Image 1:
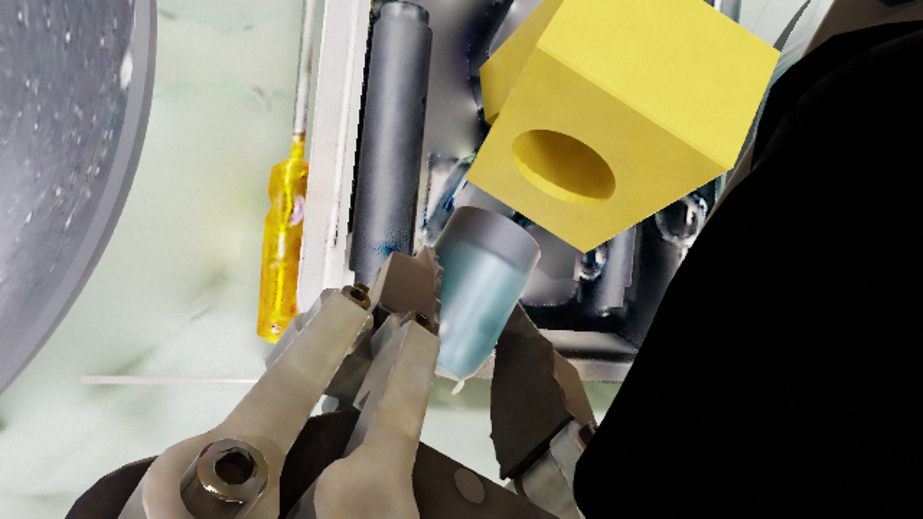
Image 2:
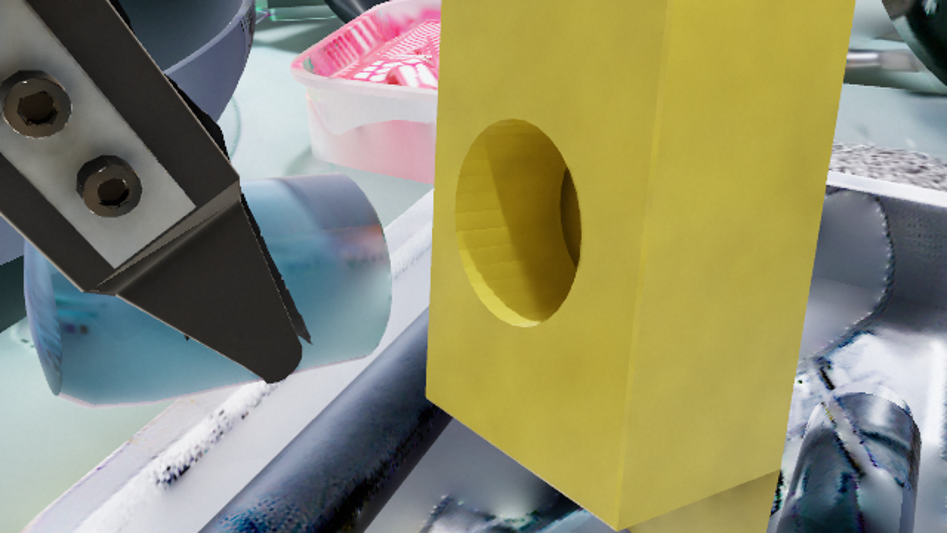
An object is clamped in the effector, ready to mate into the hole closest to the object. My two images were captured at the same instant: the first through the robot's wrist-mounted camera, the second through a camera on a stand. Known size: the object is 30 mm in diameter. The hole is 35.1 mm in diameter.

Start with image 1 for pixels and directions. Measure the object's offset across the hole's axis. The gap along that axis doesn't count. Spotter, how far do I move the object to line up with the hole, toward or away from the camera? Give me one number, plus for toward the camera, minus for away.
+5.2 mm

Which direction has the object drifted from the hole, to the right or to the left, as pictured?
It has drifted to the left.

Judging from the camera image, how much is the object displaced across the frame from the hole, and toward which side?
7.6 mm toward the left
